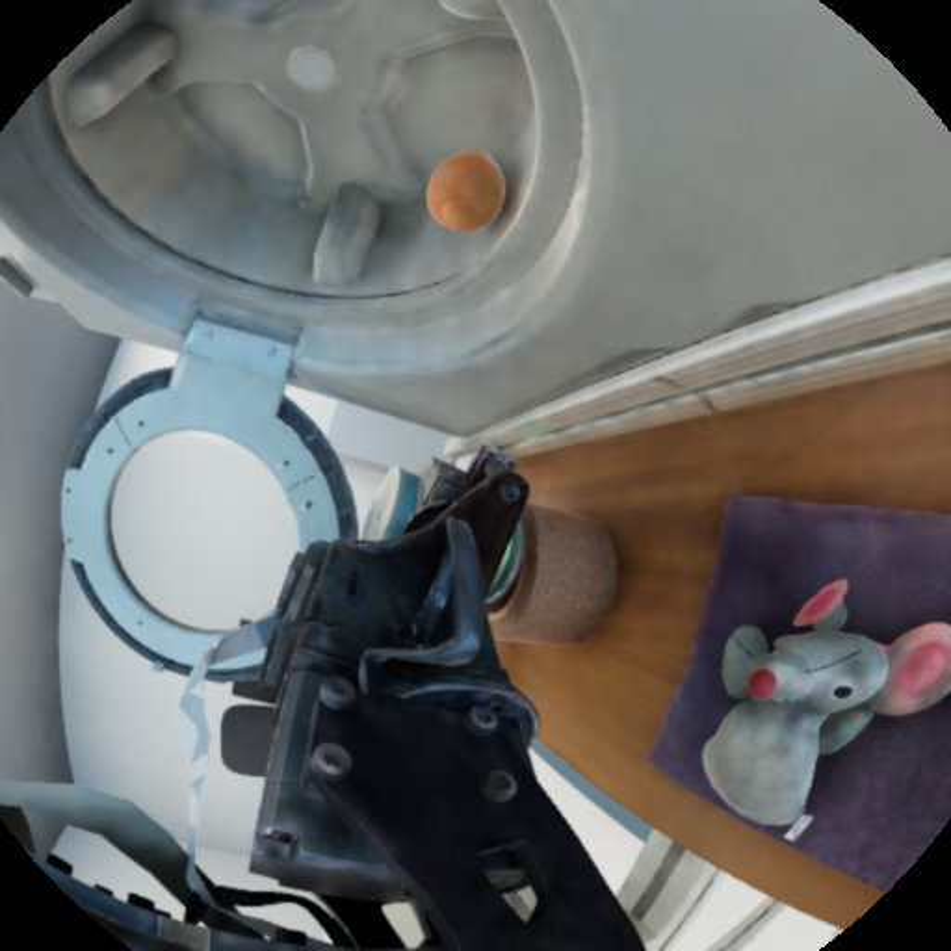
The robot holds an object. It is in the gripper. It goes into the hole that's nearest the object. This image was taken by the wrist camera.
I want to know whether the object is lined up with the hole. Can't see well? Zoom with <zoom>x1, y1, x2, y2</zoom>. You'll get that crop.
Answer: <zoom>320, 410, 580, 670</zoom>
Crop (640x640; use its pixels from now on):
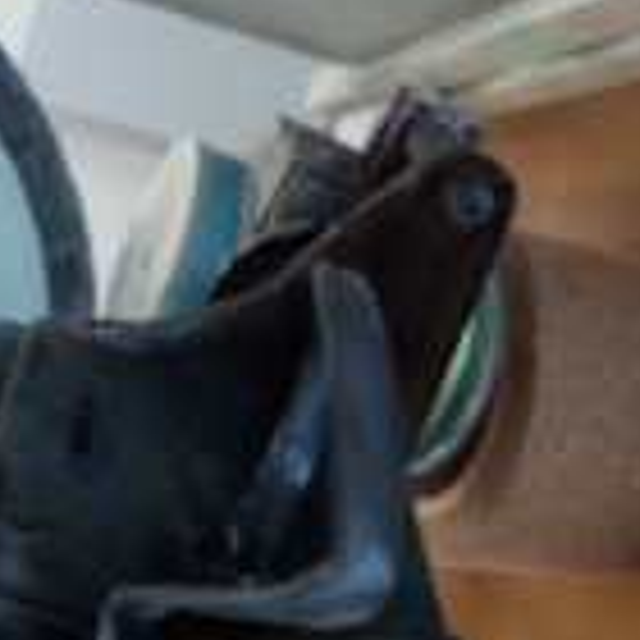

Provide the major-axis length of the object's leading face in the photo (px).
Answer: 234 px

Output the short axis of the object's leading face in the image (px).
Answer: 117 px

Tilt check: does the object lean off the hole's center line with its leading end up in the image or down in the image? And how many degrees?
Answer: down, 5.5 deg

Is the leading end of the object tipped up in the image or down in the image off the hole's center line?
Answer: down

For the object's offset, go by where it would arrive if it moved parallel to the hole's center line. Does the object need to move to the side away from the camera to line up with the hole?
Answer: Yes

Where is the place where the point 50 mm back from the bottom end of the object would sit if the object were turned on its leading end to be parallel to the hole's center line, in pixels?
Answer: (172, 301)

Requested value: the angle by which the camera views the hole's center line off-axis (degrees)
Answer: 62.8 deg

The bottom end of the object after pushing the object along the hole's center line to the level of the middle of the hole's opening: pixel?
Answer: (462, 365)

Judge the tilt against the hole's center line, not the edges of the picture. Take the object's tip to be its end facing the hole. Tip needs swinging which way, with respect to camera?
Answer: Toward the camera.

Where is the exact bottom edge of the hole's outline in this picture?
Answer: (414, 497)

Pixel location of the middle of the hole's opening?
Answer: (437, 386)

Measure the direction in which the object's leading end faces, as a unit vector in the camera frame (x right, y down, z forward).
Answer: [0.85, 0.36, 0.39]

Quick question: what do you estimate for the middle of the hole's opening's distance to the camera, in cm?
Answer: 19.5 cm

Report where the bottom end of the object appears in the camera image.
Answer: (434, 359)
